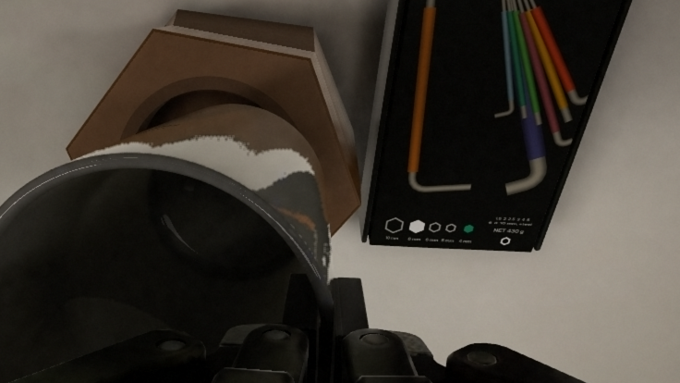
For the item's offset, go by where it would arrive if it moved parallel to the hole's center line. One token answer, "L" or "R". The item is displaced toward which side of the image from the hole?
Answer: R

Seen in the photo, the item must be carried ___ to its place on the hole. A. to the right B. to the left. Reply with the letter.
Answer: B
